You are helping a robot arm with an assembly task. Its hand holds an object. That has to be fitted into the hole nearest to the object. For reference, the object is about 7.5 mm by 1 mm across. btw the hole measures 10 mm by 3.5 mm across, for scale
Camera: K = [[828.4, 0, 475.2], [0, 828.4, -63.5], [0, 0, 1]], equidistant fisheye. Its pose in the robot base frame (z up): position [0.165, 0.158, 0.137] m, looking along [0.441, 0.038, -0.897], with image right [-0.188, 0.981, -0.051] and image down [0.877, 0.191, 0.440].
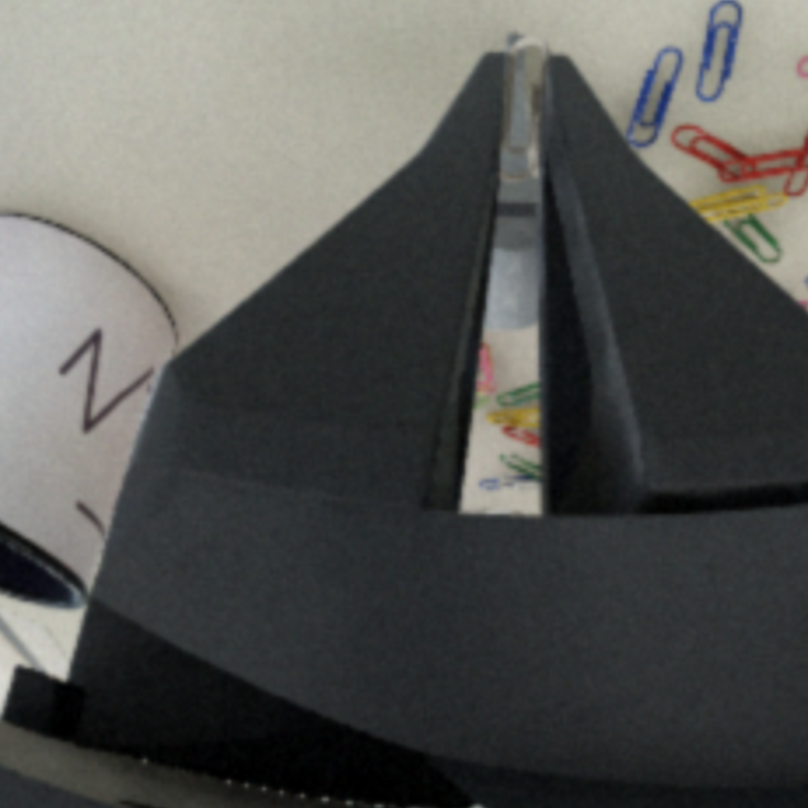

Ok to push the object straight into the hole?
Not yet. Turn the object 15 degrees clockwise, as seen from its back end. Then guide it straight in.
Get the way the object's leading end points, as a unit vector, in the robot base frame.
[0.99, 0.16, 0.00]
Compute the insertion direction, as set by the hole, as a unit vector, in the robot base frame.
[0.99, 0.17, 0.00]
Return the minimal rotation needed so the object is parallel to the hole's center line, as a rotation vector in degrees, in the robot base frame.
[0, 0, 1]
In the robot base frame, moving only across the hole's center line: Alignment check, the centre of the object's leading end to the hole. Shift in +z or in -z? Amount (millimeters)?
-z, 0.8 mm
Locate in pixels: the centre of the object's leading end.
(515,180)
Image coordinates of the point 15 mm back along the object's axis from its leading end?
(521,106)
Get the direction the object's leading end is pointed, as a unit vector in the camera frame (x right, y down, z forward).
[-0.03, 0.89, 0.45]
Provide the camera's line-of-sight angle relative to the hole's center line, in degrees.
45 degrees
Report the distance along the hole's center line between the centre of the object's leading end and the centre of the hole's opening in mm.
7.5 mm
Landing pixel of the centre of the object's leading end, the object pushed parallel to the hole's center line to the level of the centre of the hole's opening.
(513,212)
